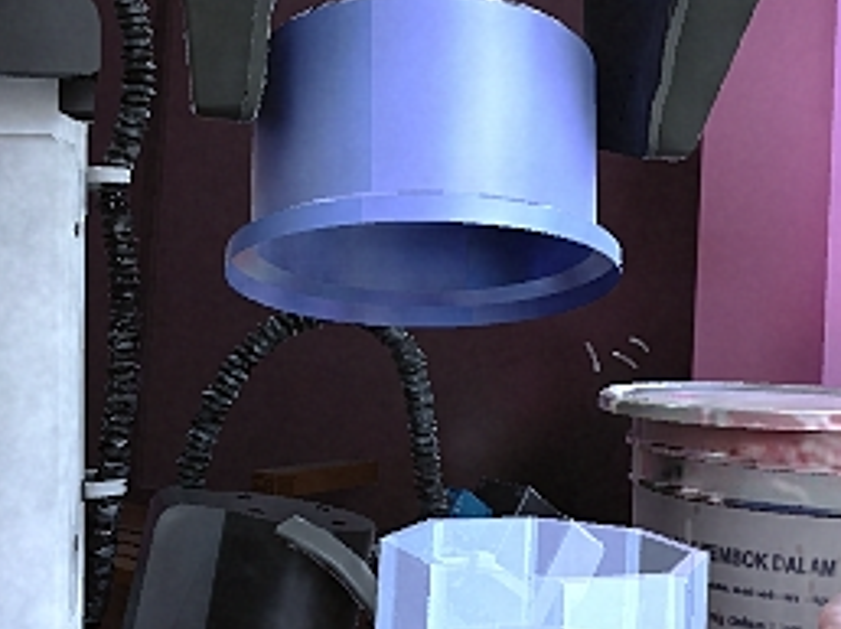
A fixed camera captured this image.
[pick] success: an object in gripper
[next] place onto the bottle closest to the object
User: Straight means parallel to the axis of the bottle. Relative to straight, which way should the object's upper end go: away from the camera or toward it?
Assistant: Its upper end should go toward the camera.
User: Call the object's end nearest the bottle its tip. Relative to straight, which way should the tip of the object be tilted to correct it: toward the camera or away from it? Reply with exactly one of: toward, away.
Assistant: away
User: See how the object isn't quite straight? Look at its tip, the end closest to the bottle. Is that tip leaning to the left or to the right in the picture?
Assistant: Right
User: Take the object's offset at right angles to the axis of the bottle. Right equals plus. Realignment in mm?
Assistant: 11.5 mm
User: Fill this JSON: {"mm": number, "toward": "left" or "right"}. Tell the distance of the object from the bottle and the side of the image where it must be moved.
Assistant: {"mm": 11.5, "toward": "right"}
